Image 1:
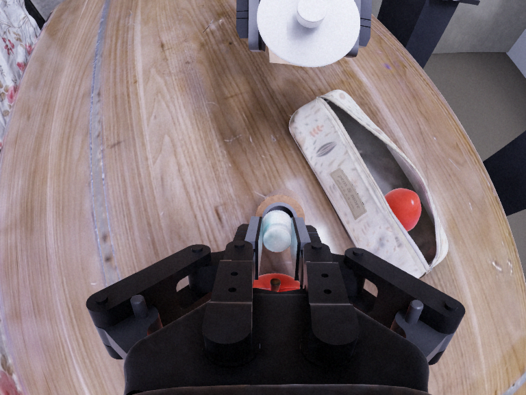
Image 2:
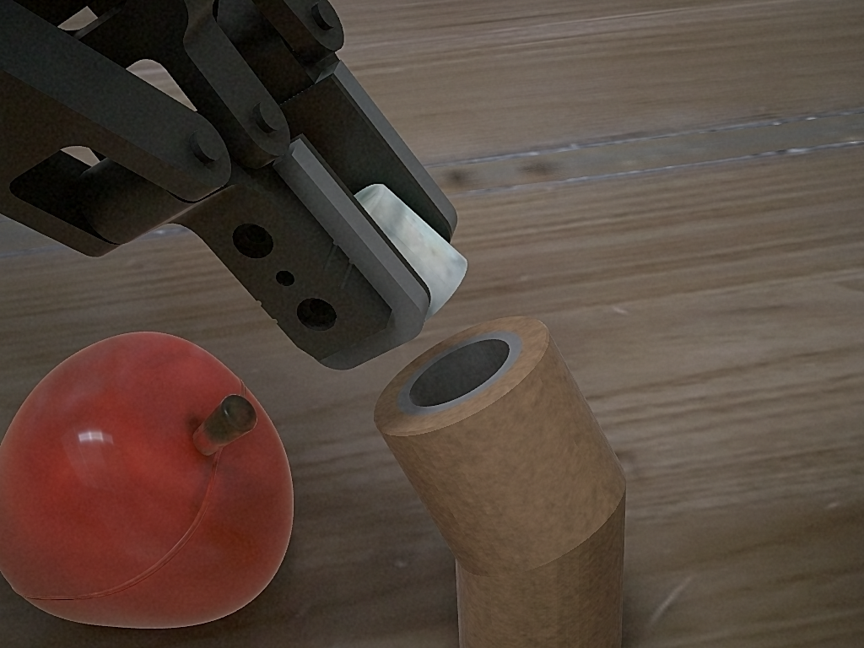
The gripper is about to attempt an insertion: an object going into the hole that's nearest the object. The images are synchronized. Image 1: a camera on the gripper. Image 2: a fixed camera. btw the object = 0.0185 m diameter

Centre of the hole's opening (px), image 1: (279,219)
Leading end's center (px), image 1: (277,223)
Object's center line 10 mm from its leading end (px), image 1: (277,231)
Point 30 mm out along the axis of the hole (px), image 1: (275,233)
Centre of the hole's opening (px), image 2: (459,372)
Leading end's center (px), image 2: (426,296)
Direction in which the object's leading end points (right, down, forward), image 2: [0.67, 0.67, 0.33]
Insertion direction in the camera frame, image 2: [0.46, 0.81, 0.35]
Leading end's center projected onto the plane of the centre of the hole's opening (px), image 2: (467,368)
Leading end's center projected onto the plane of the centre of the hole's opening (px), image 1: (279,217)
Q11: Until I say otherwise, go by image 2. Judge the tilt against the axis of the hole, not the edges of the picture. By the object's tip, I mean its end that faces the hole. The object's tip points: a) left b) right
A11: b
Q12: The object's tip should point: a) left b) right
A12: a
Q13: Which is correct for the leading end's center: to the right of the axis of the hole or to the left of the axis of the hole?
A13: Right
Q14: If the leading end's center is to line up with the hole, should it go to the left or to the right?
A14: Left
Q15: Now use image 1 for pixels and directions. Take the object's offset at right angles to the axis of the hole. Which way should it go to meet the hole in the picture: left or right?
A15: Right
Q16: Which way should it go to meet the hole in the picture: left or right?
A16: Right
